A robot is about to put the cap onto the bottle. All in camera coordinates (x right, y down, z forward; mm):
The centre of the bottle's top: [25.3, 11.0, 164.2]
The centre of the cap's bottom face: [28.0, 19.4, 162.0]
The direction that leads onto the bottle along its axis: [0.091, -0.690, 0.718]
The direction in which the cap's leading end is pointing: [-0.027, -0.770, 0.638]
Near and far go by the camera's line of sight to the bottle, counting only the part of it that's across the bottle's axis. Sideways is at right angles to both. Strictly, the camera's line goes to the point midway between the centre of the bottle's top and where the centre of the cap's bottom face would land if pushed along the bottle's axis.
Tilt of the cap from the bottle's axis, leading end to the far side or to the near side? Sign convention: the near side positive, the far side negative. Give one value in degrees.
+7.4
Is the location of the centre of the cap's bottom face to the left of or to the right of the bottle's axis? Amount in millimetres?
2.8 mm right
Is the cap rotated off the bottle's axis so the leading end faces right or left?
Left
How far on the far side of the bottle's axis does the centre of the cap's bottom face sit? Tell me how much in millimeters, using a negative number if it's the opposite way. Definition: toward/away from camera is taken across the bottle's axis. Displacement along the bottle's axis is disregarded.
+4.9
